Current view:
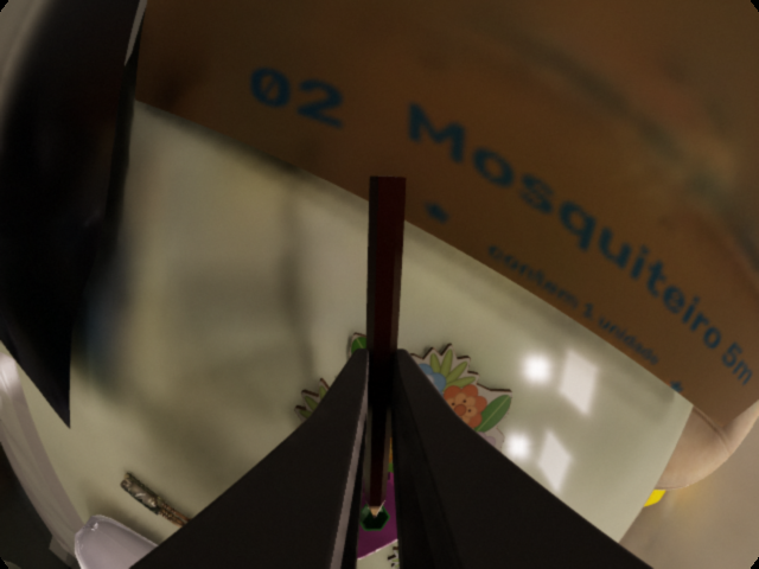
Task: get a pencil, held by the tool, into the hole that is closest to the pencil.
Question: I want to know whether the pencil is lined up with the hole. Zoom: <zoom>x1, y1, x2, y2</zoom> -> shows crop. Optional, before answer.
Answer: <zoom>310, 449, 430, 569</zoom>
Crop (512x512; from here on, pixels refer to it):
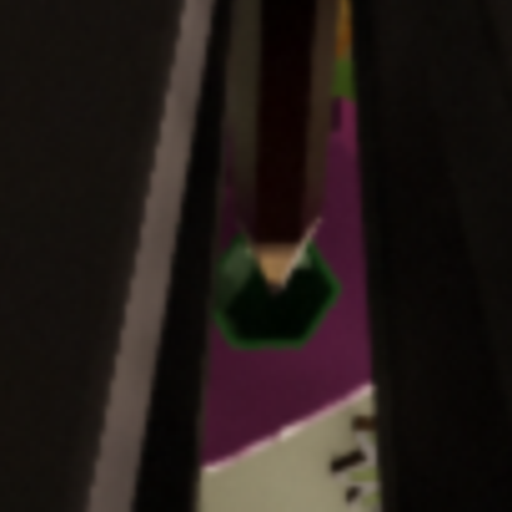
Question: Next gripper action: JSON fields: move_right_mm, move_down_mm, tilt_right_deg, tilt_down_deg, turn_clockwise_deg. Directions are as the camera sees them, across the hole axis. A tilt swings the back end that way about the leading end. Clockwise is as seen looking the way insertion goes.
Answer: {"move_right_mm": -0.5, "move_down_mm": -0.4, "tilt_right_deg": -4, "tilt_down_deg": 24, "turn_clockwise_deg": 0}
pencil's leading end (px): (274, 293)
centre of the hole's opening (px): (270, 290)
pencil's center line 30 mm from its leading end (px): (282, 109)
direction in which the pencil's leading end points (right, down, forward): [-0.03, 0.95, 0.32]
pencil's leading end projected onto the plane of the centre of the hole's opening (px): (274, 294)
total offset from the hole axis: 0.06 cm
